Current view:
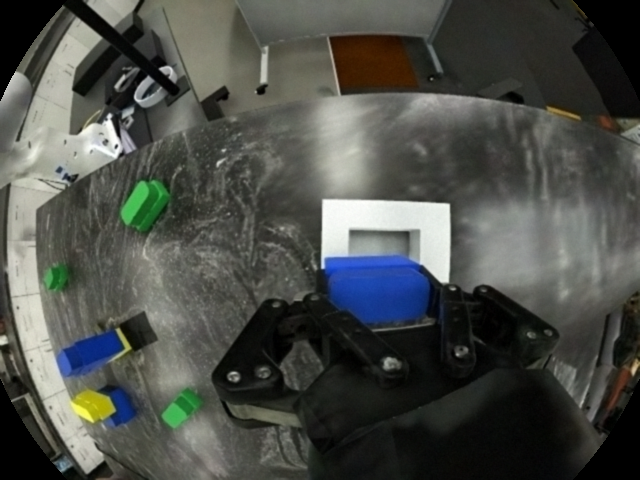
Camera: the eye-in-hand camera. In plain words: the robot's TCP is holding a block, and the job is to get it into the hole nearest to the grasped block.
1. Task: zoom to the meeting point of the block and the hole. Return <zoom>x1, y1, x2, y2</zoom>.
<zoom>210, 150, 430, 370</zoom>
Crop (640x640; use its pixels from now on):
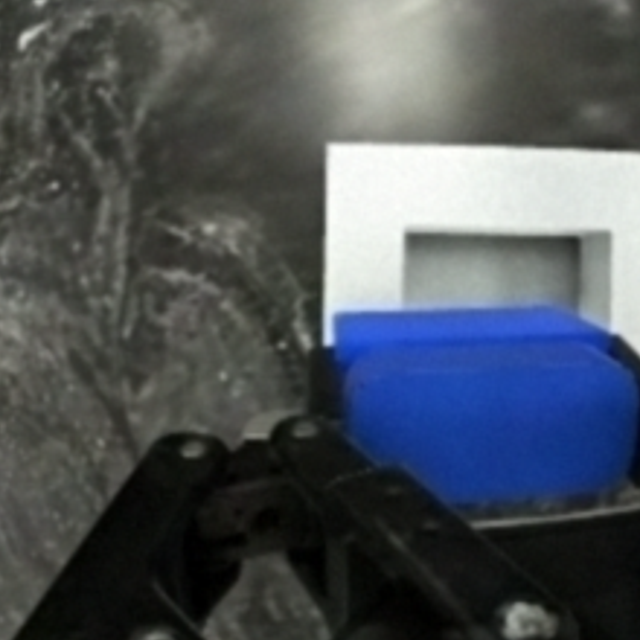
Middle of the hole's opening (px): (509, 281)
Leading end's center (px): (448, 365)
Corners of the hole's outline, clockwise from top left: (403, 225), (612, 229), (610, 336), (401, 334)
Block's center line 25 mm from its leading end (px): (466, 390)
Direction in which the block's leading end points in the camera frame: [0.00, -0.10, 1.00]
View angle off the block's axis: 18°
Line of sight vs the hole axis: 10°
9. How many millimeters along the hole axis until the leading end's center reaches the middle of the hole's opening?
Hard to tell from nearly end-on: about 8 to 30 mm. A look from the side would settle it.
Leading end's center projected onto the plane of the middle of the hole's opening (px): (443, 358)
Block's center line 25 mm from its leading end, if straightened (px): (458, 378)
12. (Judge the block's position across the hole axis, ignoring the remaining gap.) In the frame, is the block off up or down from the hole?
down
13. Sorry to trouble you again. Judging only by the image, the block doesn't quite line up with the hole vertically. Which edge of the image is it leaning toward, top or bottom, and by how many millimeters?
Bottom, 22.7 mm
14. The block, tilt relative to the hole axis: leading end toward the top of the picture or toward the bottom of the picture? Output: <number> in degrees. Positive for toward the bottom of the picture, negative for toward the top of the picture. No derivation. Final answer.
-7
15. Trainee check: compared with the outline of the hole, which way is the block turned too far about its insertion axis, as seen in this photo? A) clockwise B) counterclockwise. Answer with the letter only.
B
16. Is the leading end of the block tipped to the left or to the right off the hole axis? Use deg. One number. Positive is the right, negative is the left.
-5
